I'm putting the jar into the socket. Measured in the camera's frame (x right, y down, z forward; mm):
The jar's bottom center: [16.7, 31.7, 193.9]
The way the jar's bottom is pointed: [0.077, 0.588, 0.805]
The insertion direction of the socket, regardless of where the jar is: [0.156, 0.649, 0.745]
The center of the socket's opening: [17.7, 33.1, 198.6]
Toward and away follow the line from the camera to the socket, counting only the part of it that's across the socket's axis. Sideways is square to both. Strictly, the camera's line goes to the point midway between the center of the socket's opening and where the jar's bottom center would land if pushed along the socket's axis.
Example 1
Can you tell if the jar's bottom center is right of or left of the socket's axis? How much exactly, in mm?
0 mm
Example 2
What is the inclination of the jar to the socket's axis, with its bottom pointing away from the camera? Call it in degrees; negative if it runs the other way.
5.3
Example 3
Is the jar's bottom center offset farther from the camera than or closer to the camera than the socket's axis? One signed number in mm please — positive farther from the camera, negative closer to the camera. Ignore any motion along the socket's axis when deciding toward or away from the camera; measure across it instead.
-2
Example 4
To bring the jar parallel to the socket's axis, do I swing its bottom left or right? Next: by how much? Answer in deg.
Right, 4.1°
